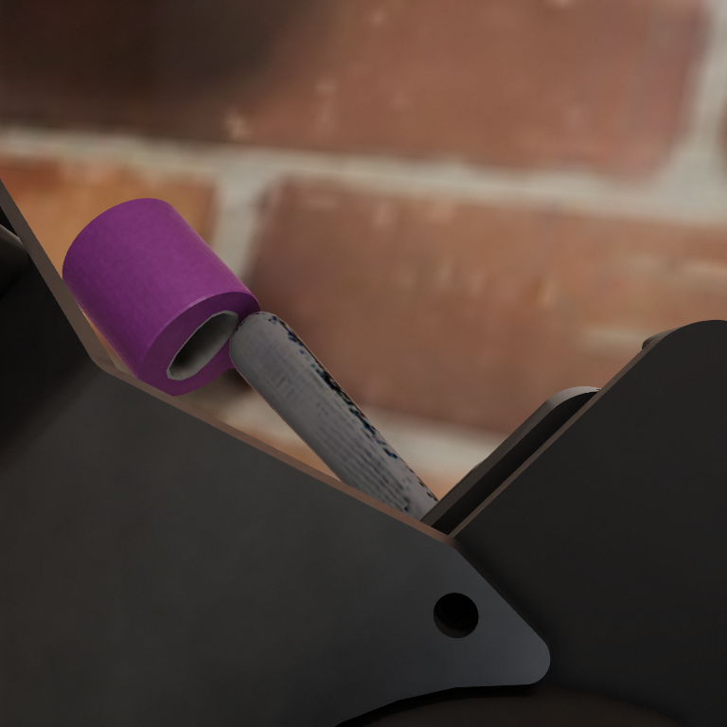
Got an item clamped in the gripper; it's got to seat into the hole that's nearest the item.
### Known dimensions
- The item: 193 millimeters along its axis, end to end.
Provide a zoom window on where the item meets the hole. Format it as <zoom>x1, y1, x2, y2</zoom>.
<zoom>150, 280, 430, 560</zoom>
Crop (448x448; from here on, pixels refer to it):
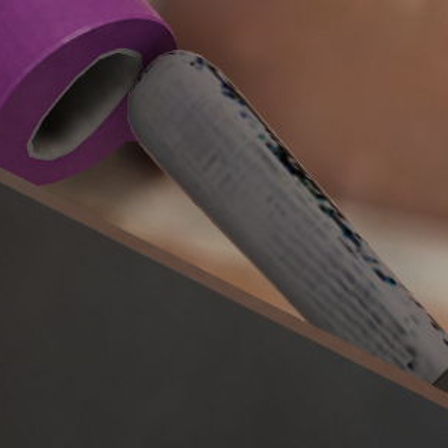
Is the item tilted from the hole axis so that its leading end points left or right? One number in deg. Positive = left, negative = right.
0
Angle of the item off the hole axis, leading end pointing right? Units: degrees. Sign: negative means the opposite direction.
0
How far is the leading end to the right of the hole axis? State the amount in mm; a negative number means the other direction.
10
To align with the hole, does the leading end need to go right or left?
left
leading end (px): (150, 74)
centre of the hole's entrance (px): (85, 105)
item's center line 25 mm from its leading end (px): (259, 196)
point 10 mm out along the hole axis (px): (126, 154)
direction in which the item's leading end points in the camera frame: [-0.64, -0.67, 0.39]
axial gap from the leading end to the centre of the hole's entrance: 2 mm
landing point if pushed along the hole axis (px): (143, 66)
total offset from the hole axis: 10 mm
